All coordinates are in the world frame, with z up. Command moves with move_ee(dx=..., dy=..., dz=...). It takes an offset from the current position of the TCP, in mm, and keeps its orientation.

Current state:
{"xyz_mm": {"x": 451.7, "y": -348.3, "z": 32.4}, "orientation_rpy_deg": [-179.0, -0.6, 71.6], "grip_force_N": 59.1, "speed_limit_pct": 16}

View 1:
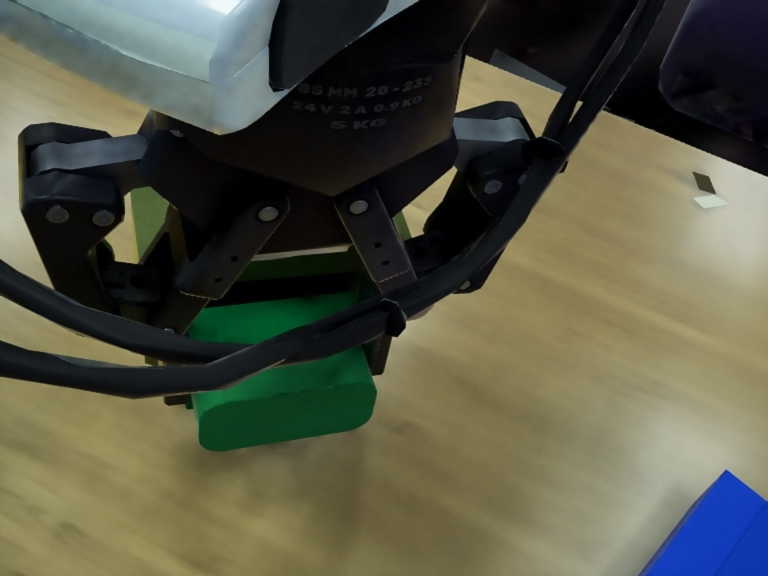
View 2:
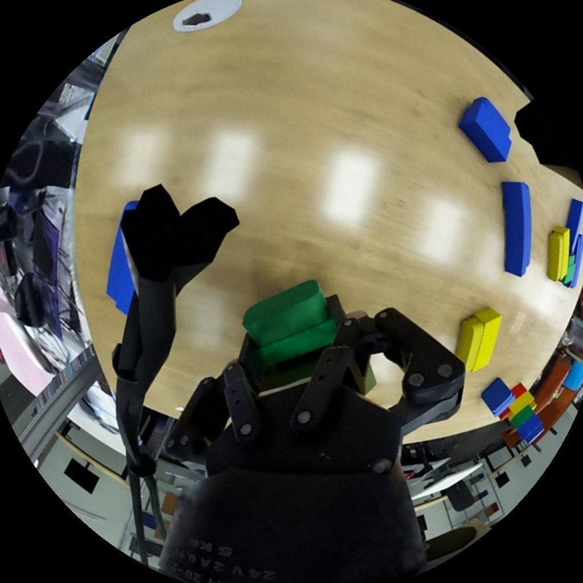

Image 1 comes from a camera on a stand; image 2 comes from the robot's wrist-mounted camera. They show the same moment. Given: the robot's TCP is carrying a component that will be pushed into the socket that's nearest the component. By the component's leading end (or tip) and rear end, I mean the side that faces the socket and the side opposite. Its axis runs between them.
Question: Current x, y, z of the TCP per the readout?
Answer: {"x": 451.7, "y": -348.3, "z": 32.4}
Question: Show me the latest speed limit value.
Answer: 16%
